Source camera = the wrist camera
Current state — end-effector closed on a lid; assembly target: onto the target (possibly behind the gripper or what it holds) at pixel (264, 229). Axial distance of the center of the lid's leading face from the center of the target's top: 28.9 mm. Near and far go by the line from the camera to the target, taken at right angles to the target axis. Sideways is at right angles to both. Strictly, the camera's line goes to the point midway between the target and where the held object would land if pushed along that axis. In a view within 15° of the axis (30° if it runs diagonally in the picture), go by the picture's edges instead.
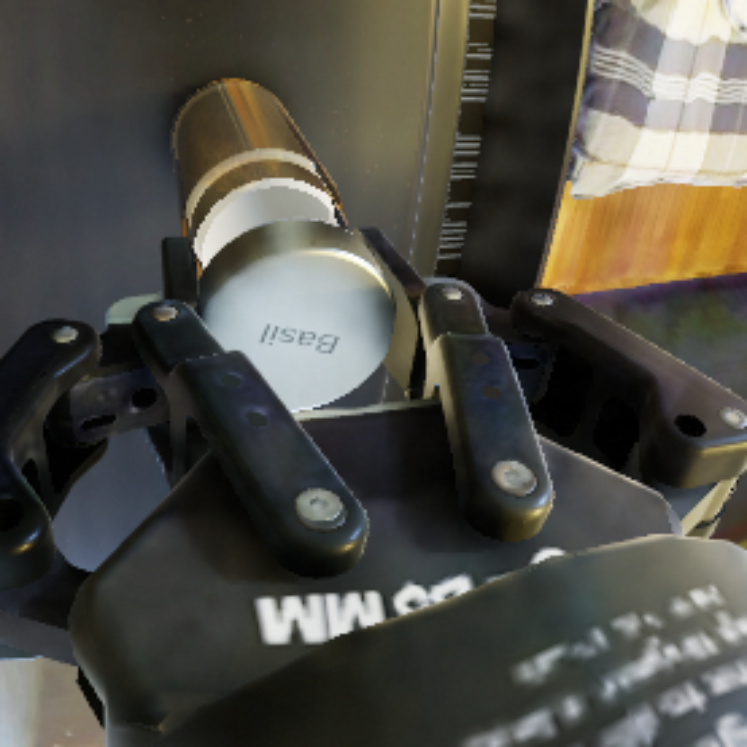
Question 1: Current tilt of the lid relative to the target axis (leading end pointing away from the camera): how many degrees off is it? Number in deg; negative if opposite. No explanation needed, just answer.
-1
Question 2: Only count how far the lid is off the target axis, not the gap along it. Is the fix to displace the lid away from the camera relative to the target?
No
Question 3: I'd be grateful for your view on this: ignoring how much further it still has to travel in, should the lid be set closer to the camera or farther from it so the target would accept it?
closer
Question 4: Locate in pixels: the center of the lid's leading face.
(287, 302)
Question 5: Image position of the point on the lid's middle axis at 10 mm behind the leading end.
(296, 328)
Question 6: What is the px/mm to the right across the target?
3.8
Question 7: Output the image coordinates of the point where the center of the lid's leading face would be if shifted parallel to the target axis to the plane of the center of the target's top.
(267, 242)
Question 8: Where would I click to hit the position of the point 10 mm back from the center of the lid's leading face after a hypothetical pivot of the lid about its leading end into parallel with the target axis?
(296, 328)
